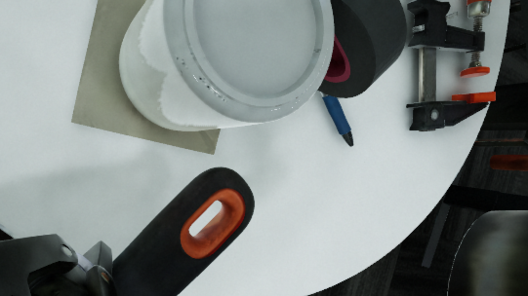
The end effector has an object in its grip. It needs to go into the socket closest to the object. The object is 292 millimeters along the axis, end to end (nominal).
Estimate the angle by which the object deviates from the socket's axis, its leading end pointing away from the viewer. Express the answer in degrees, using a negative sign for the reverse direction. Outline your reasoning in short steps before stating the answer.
If it were straight, the object would be seen about 75° from end-on
It's seen about 79° from end-on
Its rear end leans 79 - 75 = 4° away from the viewer, so its leading end points toward the viewer
Final answer: -4
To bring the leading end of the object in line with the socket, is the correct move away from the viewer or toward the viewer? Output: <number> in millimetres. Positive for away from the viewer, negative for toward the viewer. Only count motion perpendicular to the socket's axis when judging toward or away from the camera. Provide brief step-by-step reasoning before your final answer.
Leading end at (243, 180), socket at (320, 48)
Gap along the axis ≈ 90.8 mm
Pushed straight in, it lands at (352, 77)
Its miss has a component of 4.0 px toward the viewer
Scale that way ≈ 1.13 px/mm
Offset = 4.0 / 1.13 = 3.5 mm
Final answer: 3.5
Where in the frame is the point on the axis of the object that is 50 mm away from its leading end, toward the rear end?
(171, 246)
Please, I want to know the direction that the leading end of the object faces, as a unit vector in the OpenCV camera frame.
[0.73, -0.66, 0.17]
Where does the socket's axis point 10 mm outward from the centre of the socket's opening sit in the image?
(309, 58)
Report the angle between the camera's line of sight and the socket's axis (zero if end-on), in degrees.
53°
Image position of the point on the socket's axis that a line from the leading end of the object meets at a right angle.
(210, 146)
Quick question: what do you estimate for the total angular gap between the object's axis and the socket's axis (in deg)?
4°
